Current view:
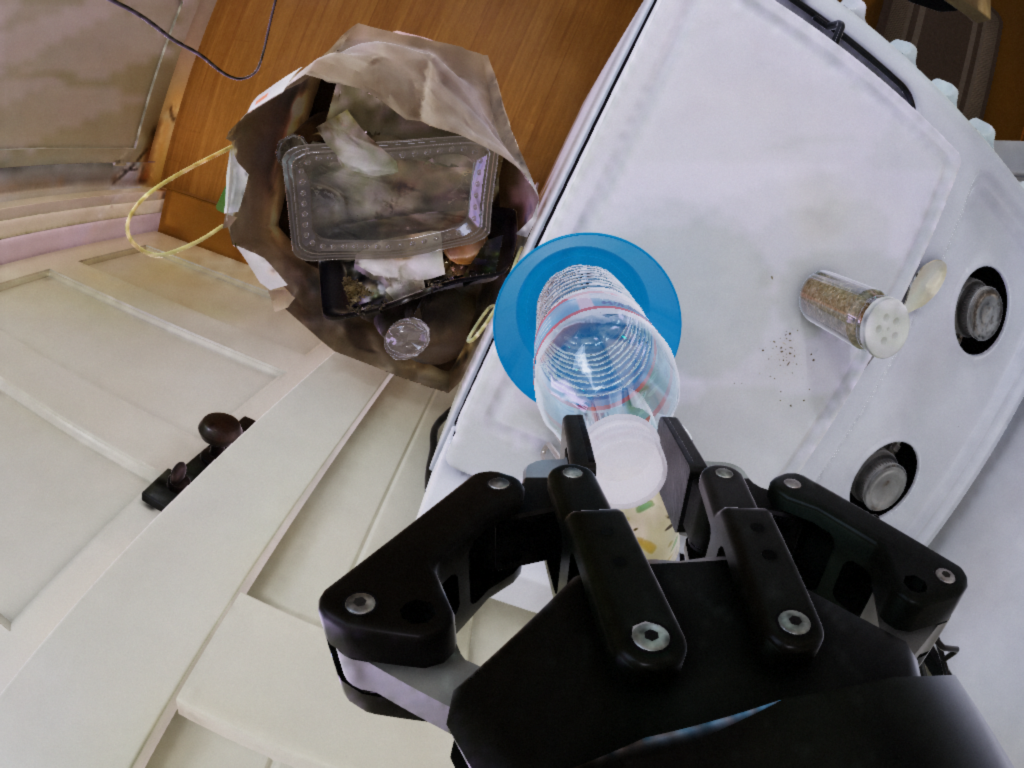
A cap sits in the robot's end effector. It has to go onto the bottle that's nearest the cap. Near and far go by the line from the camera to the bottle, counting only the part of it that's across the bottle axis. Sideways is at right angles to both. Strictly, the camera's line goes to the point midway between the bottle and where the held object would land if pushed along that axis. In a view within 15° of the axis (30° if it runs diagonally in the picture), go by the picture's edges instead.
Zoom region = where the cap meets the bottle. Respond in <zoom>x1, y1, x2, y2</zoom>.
<zoom>530, 370, 680, 520</zoom>
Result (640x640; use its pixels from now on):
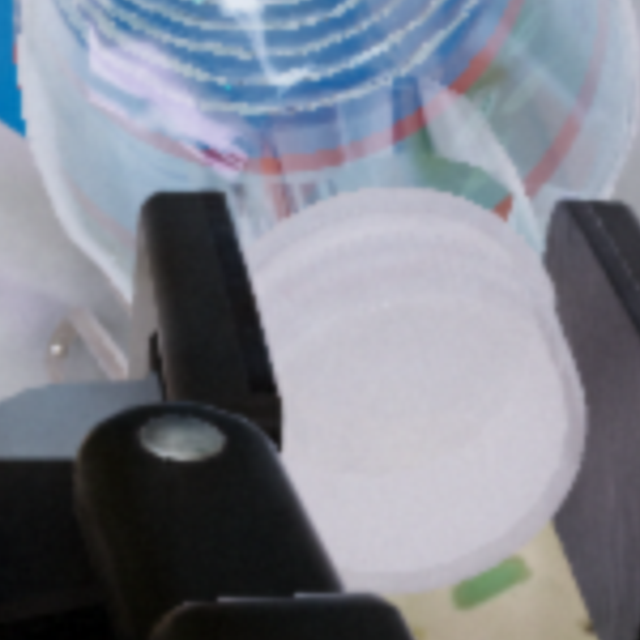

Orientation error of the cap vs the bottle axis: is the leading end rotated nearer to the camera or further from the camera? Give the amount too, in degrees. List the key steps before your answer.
If it were straight, the cap would be seen about 30° from end-on
It's seen about 32° from end-on
Its rear end leans 32 - 30 = 2° further from the camera, so its leading end points nearer to the camera
So: Nearer, 2°

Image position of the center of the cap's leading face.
[380, 348]

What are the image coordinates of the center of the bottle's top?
[404, 292]

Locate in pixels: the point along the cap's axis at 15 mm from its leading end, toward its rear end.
[409, 456]

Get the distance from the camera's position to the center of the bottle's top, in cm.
17.8 cm

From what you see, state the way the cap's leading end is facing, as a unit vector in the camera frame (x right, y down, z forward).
[0.04, -0.40, 0.92]

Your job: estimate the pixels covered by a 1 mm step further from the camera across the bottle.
10.9

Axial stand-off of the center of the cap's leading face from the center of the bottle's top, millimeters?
6.9 mm

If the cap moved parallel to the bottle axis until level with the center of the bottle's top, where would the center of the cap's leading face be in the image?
[368, 307]

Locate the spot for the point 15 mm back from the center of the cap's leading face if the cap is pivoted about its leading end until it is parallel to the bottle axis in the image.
[410, 449]

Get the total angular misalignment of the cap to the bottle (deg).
2°
